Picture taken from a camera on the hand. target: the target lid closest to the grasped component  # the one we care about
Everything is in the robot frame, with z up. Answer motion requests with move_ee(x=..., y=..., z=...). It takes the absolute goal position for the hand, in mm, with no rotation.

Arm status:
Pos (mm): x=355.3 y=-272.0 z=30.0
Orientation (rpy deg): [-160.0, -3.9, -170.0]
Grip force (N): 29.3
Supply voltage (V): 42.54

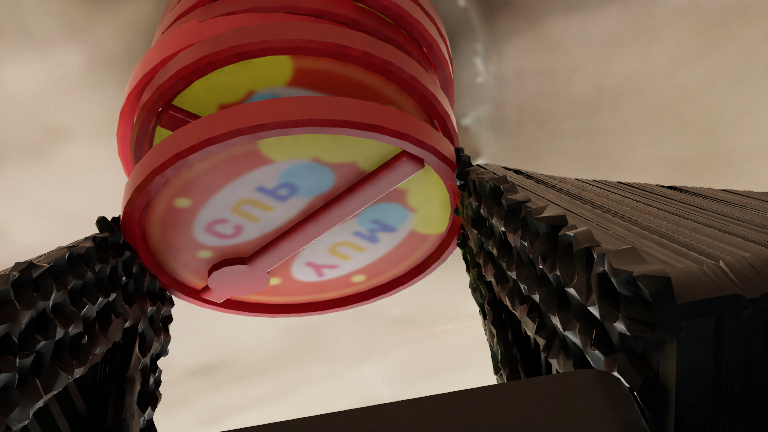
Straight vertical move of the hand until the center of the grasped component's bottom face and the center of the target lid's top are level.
move_ee(x=355.3, y=-272.0, z=22.2)
